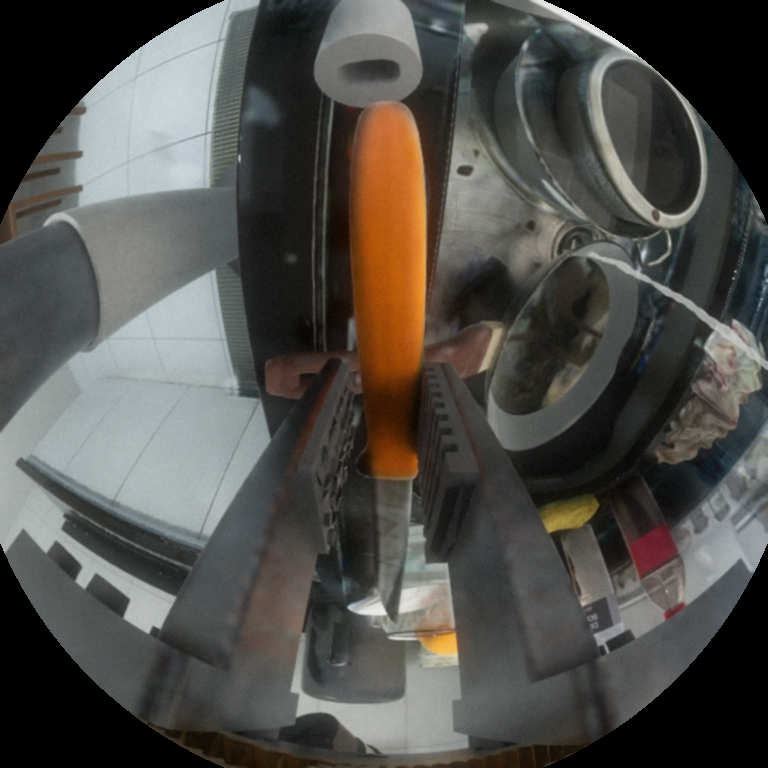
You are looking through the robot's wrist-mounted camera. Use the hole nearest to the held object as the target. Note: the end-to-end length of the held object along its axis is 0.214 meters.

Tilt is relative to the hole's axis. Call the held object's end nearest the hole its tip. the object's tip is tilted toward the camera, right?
yes
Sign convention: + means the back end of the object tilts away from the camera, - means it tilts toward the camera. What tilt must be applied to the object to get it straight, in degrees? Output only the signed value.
-16.3
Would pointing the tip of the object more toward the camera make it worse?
Yes
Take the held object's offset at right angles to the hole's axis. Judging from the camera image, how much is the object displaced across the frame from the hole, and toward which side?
4.7 mm toward the right
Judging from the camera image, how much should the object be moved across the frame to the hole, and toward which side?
4.7 mm toward the left
